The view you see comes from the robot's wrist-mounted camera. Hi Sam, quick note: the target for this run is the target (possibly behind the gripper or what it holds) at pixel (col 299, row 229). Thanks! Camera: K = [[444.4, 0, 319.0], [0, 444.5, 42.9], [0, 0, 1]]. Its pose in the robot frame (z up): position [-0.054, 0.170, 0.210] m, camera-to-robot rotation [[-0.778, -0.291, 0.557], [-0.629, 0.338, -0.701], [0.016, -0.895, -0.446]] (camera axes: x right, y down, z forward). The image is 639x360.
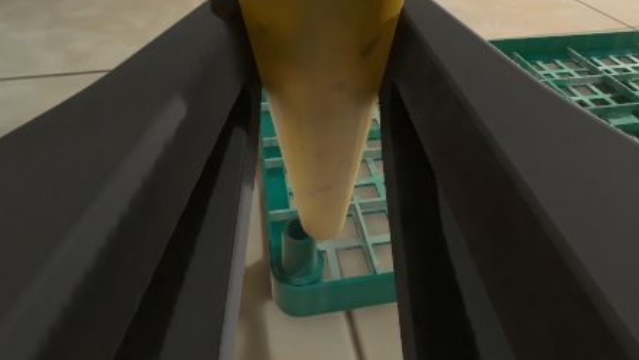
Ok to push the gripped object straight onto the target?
Not yet. Tilt the gripped object's tail end 33° to the far side, pivoting on its bottom. Shift the gripped object 10.3 mm left and 1.4 mm to the far side. Then guide it straight on.

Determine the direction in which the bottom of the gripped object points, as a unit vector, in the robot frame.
[0.33, -0.44, -0.83]

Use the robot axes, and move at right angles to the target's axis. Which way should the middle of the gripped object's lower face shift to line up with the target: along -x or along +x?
+x

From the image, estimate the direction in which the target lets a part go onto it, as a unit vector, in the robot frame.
[0.00, 0.00, -1.00]

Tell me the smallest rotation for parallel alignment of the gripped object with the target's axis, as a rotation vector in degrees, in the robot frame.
[27, 20, 0]

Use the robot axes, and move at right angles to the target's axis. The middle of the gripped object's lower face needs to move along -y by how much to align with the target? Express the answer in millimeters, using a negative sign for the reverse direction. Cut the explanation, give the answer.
-5.5

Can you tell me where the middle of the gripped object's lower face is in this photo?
x=322, y=216

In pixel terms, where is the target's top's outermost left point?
x=282, y=229

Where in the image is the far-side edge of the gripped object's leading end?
x=322, y=193

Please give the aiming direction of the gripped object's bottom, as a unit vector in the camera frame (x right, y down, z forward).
[0.01, 0.50, 0.86]

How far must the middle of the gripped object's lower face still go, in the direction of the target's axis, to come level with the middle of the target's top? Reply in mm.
9.6 mm

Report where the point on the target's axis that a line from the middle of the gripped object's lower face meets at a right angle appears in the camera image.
x=299, y=213

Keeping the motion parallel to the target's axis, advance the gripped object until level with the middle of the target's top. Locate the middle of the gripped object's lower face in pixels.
x=322, y=231
